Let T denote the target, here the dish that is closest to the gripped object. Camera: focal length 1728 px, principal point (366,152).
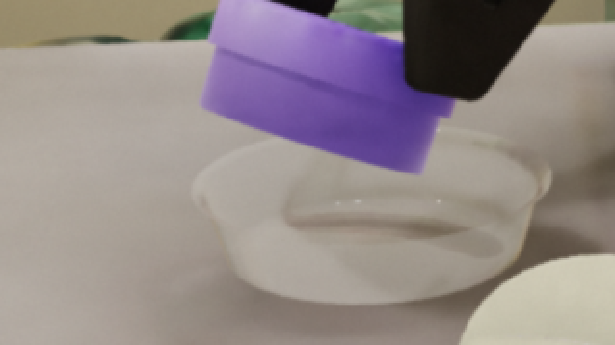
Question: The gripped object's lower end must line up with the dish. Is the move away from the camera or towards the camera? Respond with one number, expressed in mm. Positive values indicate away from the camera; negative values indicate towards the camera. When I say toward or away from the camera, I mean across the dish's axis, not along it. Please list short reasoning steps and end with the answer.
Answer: Bottom at (310,138), dish at (371,179)
Gap along the axis ≈ 11.3 mm
Pushed straight in, it lands at (314,205)
Its miss has a component of 22.7 px towards the camera
Scale that way ≈ 2.05 px/mm
Offset = 22.7 / 2.05 = 11.1 mm
=> 11.1
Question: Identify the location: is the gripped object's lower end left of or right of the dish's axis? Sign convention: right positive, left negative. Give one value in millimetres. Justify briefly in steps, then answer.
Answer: Bottom at (310,138), dish at (371,179)
Gap along the axis ≈ 11.3 mm
Pushed straight in, it lands at (314,205)
Its miss has a component of 58.2 px left
Scale that way ≈ 6.11 px/mm
Offset = 58.2 / 6.11 = 9.5 mm
=> -9.5
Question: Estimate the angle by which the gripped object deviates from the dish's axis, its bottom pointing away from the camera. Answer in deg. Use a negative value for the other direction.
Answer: -15
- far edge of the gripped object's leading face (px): (302,129)
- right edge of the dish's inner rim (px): (541,170)
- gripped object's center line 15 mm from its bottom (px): (338,48)
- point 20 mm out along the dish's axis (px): (366,64)
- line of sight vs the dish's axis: 71°
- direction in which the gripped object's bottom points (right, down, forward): [-0.30, 0.95, 0.06]
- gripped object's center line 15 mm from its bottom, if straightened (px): (305,47)
